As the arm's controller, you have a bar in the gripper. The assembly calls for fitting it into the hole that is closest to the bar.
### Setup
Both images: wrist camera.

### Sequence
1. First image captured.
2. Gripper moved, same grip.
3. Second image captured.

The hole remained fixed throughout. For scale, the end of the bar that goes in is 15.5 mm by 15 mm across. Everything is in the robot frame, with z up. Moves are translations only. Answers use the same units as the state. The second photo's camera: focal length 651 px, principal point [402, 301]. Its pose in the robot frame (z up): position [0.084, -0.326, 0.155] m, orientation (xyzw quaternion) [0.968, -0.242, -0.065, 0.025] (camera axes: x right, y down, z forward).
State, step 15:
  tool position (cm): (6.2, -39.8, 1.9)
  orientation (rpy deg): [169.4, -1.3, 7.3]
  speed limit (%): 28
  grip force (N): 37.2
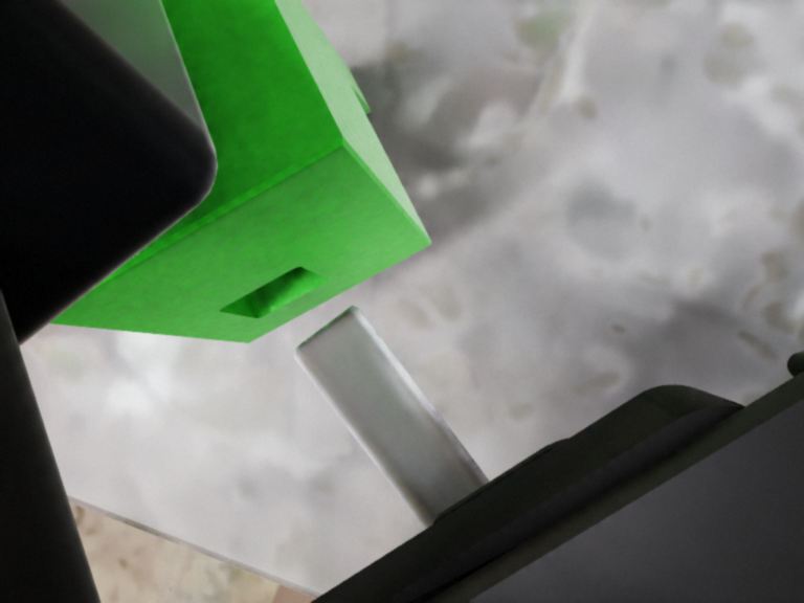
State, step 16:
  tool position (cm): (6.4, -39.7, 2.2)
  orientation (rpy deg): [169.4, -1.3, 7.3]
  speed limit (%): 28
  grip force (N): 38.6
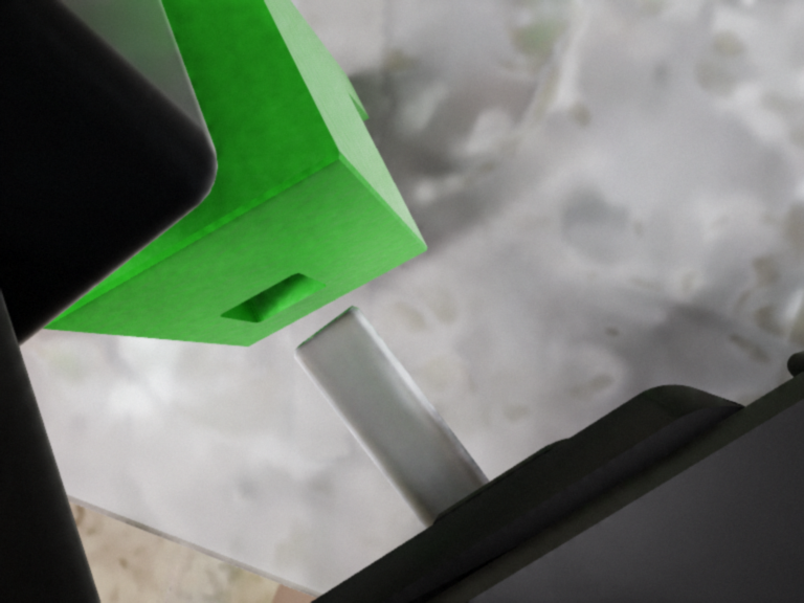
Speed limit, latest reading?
28%
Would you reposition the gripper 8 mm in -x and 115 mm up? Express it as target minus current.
(-0.8, 0.0, 11.5)
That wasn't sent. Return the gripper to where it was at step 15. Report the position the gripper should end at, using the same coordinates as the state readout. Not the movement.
(6.2, -39.8, 1.9)
